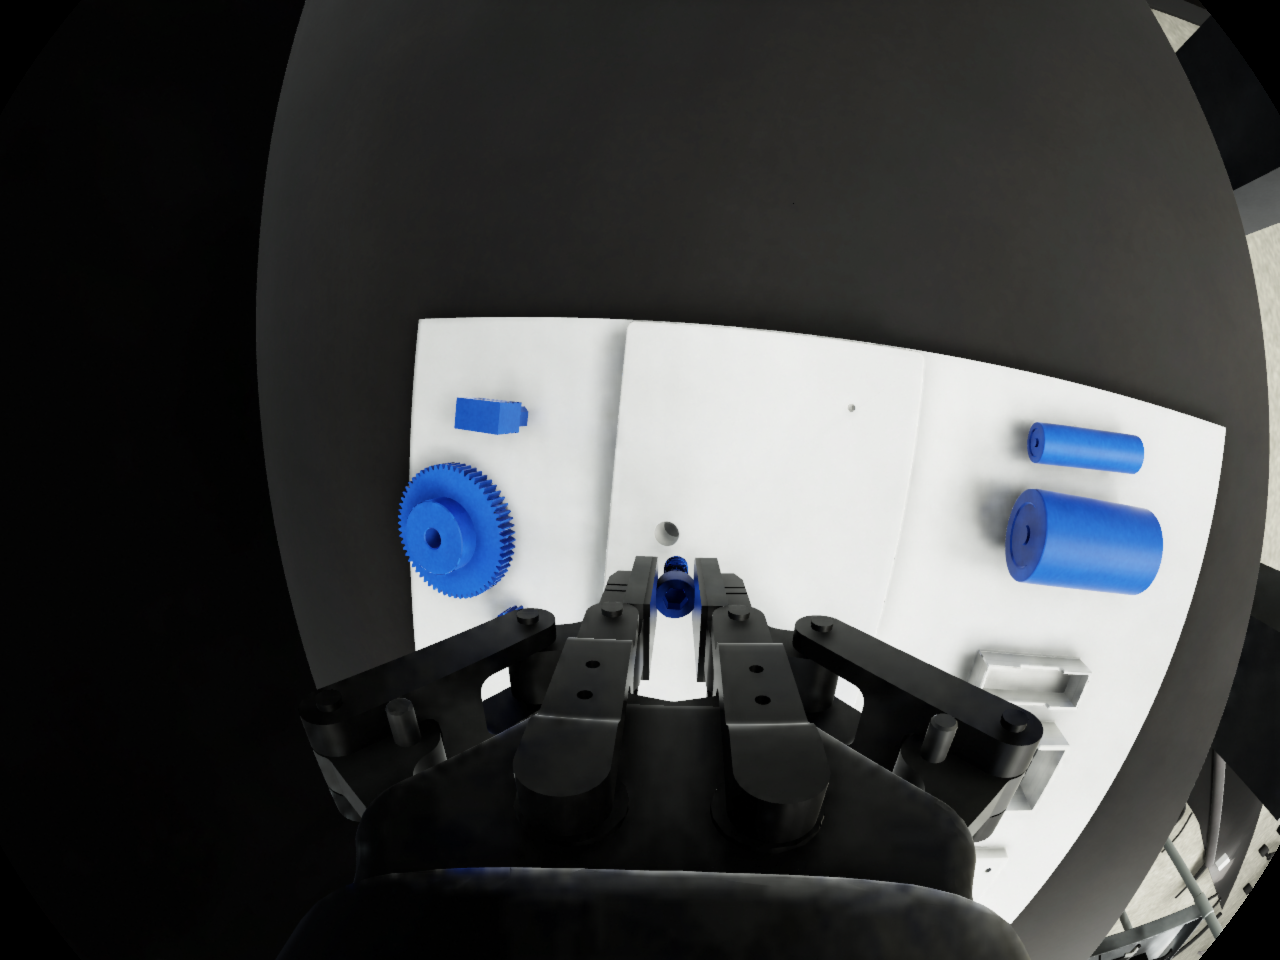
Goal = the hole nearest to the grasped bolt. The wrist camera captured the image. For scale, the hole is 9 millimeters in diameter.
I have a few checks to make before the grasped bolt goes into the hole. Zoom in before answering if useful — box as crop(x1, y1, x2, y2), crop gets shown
crop(590, 480, 710, 600)
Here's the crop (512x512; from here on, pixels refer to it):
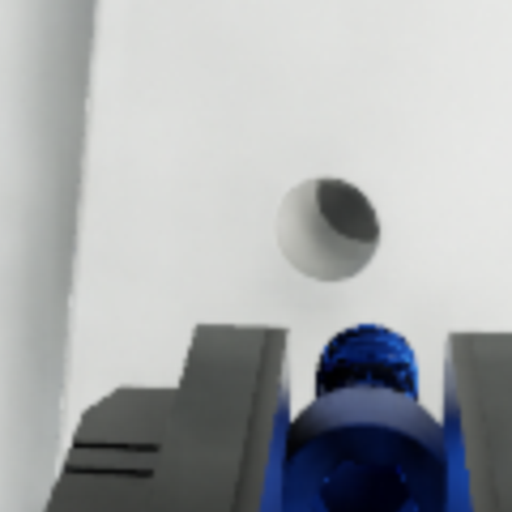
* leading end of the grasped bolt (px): [367, 370]
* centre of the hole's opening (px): [326, 229]
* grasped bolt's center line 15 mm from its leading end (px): [365, 438]
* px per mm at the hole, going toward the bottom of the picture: 11.4
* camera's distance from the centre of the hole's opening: 18.4 cm
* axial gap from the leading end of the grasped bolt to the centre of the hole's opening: 8.5 mm
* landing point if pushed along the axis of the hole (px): [390, 340]
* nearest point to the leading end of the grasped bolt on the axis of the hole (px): [300, 254]
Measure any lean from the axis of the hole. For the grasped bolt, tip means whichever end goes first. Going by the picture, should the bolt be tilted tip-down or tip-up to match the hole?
tip-down
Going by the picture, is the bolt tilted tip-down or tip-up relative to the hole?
tip-up
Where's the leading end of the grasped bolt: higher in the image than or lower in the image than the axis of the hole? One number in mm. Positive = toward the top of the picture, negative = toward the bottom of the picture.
-9.4
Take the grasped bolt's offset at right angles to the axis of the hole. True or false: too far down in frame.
True
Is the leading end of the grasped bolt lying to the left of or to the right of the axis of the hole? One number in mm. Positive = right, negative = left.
+5.8
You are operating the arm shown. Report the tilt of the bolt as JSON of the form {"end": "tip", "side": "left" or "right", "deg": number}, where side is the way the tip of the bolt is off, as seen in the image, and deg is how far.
{"end": "tip", "side": "left", "deg": 13}
